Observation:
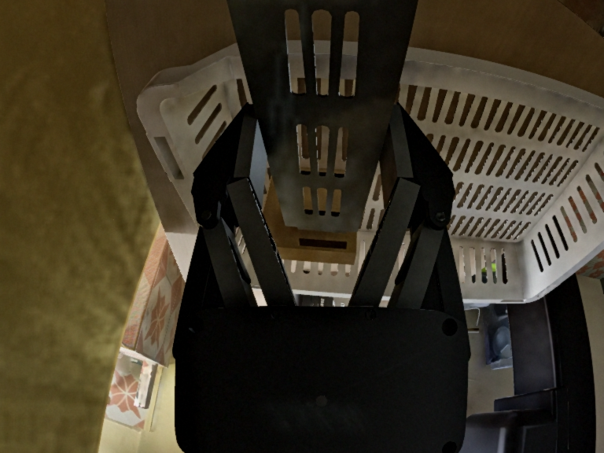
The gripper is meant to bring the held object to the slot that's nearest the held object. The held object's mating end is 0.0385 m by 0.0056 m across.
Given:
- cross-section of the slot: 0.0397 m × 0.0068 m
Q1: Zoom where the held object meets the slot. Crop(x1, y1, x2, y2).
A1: crop(180, 30, 450, 300)
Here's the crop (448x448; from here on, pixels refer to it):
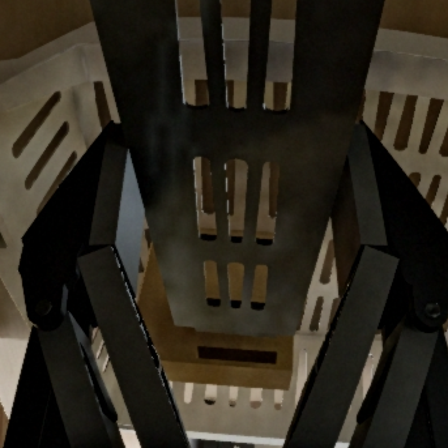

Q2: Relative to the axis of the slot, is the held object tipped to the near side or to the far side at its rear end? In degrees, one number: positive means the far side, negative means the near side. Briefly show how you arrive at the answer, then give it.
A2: If it were straight, the held object would be seen about 33° from end-on
It's seen about 22° from end-on
Its rear end leans 33 - 22 = 11° to the near side, so its leading end points to the far side
Answer: -11

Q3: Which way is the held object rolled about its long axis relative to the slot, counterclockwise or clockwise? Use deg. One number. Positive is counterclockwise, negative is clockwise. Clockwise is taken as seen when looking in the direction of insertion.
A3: -1

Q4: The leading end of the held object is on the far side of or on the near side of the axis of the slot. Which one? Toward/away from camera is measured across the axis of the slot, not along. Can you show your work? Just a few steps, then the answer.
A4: Leading end at x=236, y=329, slot at x=236, y=355
Gap along the axis ≈ 15.7 mm
Pushed straight in, it lands at x=236, y=346
Its miss has a component of 8.7 px to the far side
Scale that way ≈ 1.75 px/mm
Offset = 8.7 / 1.75 = 5.0 mm
Answer: far side
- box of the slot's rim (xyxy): [195, 346, 277, 364]
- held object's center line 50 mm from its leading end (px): x=237, y=281
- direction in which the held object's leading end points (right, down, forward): [0.05, 0.37, 0.93]
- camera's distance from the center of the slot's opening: 25.4 cm
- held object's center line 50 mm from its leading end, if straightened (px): x=237, y=259
